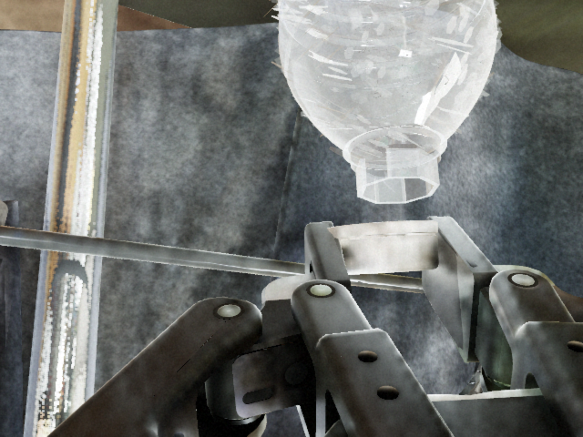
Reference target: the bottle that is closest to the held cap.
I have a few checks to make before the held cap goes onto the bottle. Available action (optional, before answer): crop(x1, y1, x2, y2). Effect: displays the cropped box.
crop(230, 120, 490, 380)
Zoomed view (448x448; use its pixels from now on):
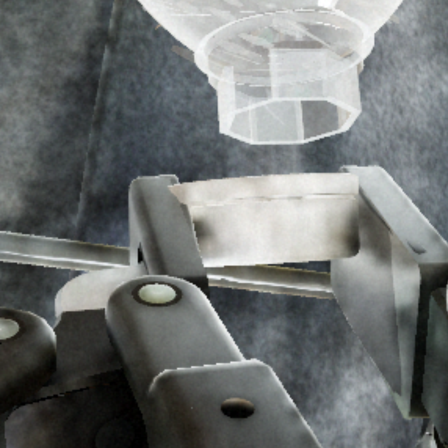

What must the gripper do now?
Swing the held cap's rear end 14° to the near side, pivoting on its leading end. Shift the held cap 5.2 mm right and 12.8 mm to the far side. Then guide it straight on.
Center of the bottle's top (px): (289, 121)
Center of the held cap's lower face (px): (260, 181)
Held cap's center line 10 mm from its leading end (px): (264, 249)
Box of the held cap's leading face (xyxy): [164, 172, 356, 189]
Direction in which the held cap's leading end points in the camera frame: [-0.06, -1.00, 0.08]
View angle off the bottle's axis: 70°
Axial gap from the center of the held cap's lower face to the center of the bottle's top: 13.7 mm
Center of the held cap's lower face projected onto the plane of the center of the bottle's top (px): (253, 96)
